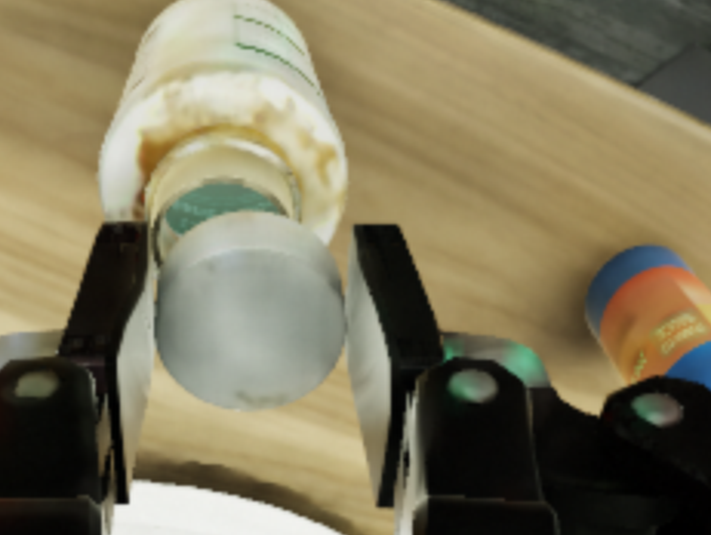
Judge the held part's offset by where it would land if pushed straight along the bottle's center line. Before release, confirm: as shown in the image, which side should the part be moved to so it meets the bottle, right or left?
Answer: Left
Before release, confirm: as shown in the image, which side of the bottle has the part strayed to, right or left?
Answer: Right
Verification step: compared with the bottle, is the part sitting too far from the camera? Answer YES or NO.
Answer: YES
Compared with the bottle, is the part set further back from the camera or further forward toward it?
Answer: Further back
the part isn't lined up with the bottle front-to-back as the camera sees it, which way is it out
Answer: back, away from the camera
